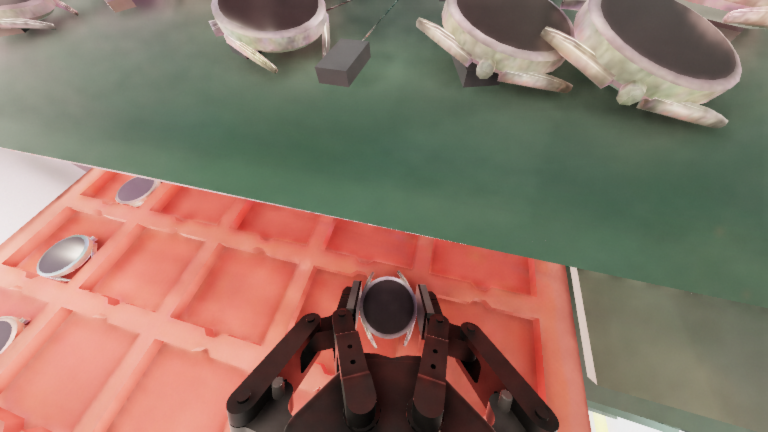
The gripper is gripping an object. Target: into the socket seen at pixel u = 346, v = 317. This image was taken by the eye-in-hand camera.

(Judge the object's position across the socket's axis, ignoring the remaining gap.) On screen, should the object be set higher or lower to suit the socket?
lower

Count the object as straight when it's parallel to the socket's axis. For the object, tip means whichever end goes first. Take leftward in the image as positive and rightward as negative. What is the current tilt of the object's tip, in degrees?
6°

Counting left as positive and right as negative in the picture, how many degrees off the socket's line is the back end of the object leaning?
-6°

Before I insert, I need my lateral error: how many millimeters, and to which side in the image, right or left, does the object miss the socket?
34.4 mm, right

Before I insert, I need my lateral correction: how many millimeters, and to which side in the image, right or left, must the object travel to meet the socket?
34.4 mm, left

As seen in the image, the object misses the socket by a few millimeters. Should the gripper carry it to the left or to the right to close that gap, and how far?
To the left, 34.4 mm
